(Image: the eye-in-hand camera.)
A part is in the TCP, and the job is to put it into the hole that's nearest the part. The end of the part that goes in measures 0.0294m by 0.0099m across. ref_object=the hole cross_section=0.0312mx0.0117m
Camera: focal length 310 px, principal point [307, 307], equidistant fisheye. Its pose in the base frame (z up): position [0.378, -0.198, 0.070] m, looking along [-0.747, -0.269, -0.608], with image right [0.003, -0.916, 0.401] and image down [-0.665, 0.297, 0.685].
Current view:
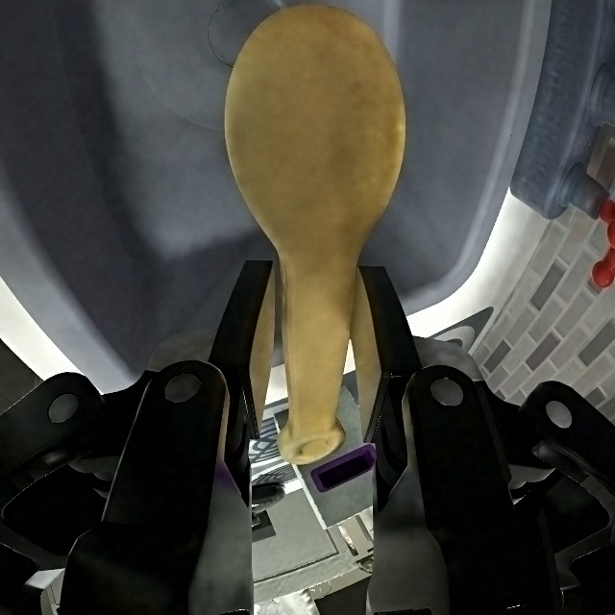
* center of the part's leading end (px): [310, 455]
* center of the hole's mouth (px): [346, 467]
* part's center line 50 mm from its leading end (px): [313, 387]
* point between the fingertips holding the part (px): [311, 295]
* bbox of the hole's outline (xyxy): [315, 446, 376, 489]
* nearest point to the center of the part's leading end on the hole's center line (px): [352, 458]
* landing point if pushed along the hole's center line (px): [310, 465]

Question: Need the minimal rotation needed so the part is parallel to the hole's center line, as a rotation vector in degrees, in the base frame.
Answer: [0, -13, 6]

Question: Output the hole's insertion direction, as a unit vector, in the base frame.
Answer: [-1.00, 0.00, 0.00]

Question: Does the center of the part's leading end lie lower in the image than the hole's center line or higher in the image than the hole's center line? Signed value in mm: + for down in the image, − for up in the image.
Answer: -1.8

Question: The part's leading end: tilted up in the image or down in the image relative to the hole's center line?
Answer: down

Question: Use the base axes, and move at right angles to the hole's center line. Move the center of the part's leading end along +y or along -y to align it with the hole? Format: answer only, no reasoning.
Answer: -y

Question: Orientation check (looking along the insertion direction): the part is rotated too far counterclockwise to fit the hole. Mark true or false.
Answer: False

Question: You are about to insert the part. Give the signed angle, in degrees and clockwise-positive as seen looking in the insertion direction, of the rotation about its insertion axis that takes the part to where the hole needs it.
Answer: -7°

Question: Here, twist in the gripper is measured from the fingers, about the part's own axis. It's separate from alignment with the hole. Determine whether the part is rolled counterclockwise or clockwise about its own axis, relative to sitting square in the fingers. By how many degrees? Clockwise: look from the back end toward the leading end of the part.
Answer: counterclockwise, 18 deg

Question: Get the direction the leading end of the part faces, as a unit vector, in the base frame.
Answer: [-0.97, 0.11, 0.22]
